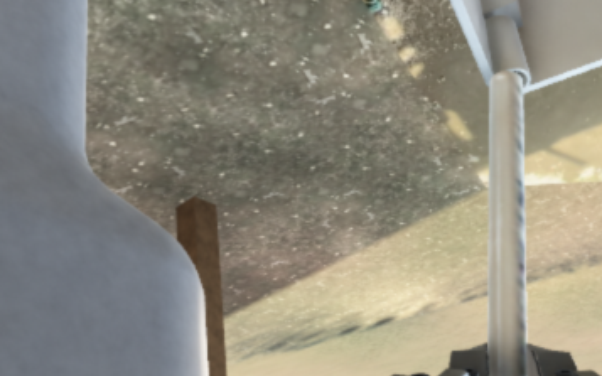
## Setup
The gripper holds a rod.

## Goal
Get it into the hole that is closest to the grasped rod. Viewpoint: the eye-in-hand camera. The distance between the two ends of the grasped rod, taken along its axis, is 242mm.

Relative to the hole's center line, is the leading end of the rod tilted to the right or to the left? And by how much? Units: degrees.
Right, 12°
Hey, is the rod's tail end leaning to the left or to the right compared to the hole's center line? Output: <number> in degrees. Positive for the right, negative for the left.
-12
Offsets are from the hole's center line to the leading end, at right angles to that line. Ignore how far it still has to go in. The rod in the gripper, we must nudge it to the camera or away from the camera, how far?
Away from the camera, 6 mm.
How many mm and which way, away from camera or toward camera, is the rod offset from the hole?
6 mm toward the camera.
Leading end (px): (506, 81)
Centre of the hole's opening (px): (510, 83)
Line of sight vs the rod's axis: 50°
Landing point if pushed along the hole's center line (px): (504, 75)
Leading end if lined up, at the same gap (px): (512, 89)
